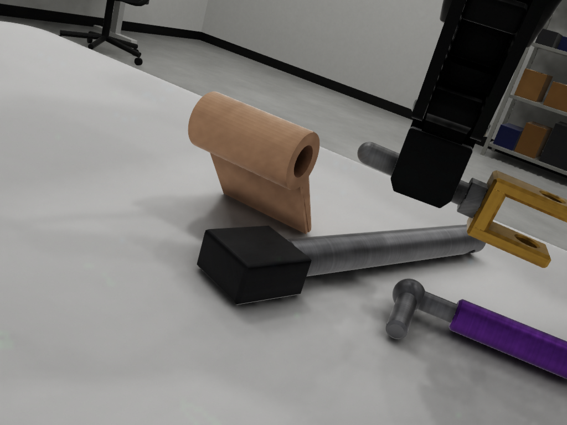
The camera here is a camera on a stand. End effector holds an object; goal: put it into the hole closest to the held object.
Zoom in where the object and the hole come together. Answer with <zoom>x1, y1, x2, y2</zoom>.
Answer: <zoom>290, 20, 440, 170</zoom>
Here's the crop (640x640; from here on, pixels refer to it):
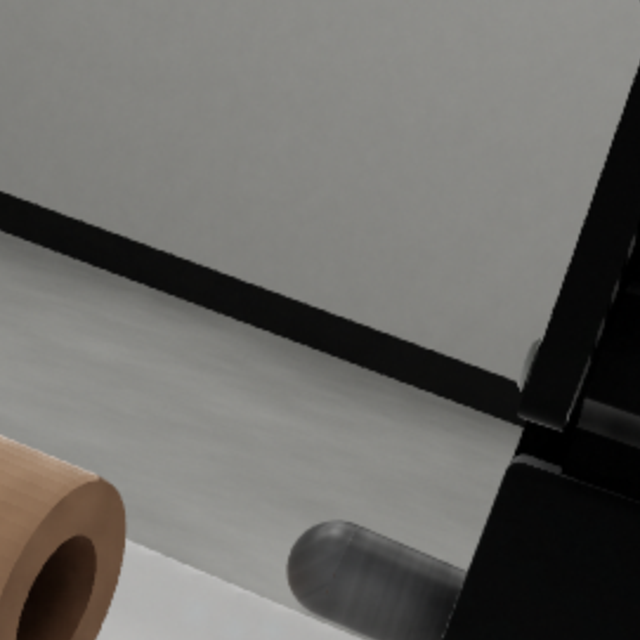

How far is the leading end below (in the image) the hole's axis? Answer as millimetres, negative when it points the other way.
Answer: -10.2

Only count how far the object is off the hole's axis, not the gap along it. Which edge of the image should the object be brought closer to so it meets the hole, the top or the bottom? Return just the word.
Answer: bottom

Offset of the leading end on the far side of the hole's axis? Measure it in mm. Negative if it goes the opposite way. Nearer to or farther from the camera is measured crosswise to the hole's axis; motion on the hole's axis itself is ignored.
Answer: 0.5

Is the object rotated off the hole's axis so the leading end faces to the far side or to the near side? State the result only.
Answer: Near side
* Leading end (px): [290, 550]
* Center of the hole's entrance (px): [56, 604]
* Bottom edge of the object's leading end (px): [274, 587]
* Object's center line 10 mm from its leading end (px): [421, 606]
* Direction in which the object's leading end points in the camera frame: [-0.90, -0.41, 0.17]
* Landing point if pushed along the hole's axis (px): [113, 477]
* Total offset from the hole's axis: 10.2 mm
